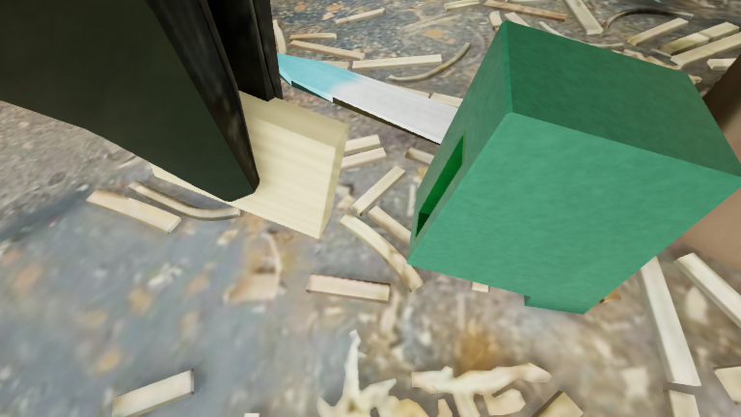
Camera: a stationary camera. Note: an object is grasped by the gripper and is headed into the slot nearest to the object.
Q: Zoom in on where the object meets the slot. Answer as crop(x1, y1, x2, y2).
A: crop(180, 50, 510, 380)
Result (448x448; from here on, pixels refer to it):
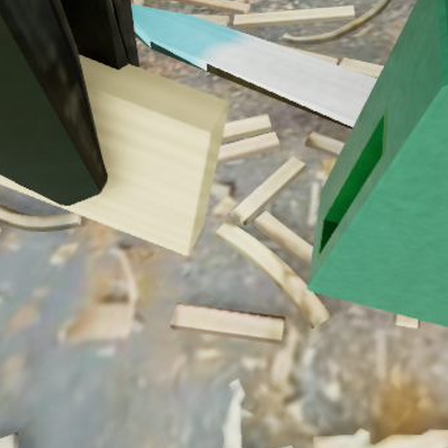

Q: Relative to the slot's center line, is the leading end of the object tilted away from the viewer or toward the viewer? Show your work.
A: Leading end at [206, 188]
10 mm back along its center line: [149, 166]
If it were straight, that would be at [146, 172]
The difference has a component of 0.8 px away from the viewer
At about 1.39 px/mm, that's 0.8 / 1.39 = 0.6 mm
Its back end leans asin(0.6 / 10) = 3° that way, so its leading end points toward the viewer
Answer: Toward

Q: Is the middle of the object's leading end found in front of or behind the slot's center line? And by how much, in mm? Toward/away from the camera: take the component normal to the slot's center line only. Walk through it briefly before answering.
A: Leading end at [206, 188], slot at [347, 193]
Gap along the axis ≈ 23.5 mm
Pushed straight in, it lands at [345, 225]
Its miss has a component of 6.5 px toward the viewer
Scale that way ≈ 1.32 px/mm
Offset = 6.5 / 1.32 = 4.9 mm
Answer: 4.9 mm in front

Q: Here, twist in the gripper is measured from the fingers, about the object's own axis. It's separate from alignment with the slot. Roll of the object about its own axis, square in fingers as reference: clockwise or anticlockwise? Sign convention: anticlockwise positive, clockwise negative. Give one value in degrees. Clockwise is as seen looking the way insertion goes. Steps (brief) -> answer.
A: Across its leading end, its midline runs from [197, 205] to [215, 172]
Square in the fingers, that would run from [197, 207] to [215, 170]
So it's rolled about 7° anticlockwise
Answer: 7

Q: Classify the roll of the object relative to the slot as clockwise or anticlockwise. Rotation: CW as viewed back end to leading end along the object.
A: Anticlockwise

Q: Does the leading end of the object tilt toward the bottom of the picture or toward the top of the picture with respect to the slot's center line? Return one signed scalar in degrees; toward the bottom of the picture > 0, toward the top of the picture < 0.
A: 6
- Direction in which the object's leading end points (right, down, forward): [0.93, 0.36, -0.01]
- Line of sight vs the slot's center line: 78°
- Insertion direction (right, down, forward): [0.97, 0.26, 0.04]
